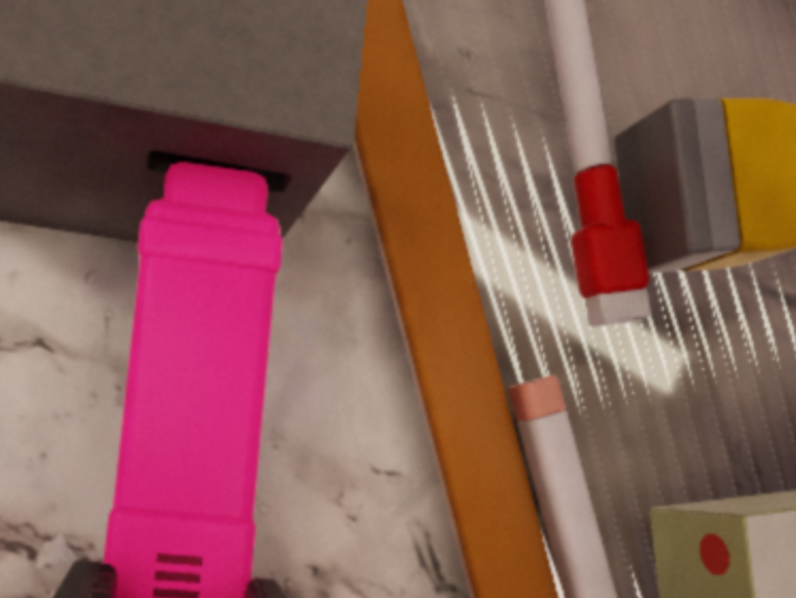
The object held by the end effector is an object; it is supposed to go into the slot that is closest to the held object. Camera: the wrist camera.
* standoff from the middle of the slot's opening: 0.1 mm
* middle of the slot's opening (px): [219, 172]

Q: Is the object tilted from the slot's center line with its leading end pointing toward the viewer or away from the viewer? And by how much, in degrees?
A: away, 1°
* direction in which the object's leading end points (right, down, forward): [0.09, -0.99, 0.10]
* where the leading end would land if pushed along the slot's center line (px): [218, 169]
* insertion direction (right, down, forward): [0.10, -0.99, 0.08]
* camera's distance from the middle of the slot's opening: 16.9 cm

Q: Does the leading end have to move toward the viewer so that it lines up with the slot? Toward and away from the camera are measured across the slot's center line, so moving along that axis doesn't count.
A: no

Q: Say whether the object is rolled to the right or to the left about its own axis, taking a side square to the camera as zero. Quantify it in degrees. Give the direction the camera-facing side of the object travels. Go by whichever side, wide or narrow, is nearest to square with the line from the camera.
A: right, 1°
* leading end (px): [218, 169]

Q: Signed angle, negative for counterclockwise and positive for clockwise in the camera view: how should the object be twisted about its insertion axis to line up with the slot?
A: 4°

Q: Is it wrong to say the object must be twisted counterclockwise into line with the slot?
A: Yes
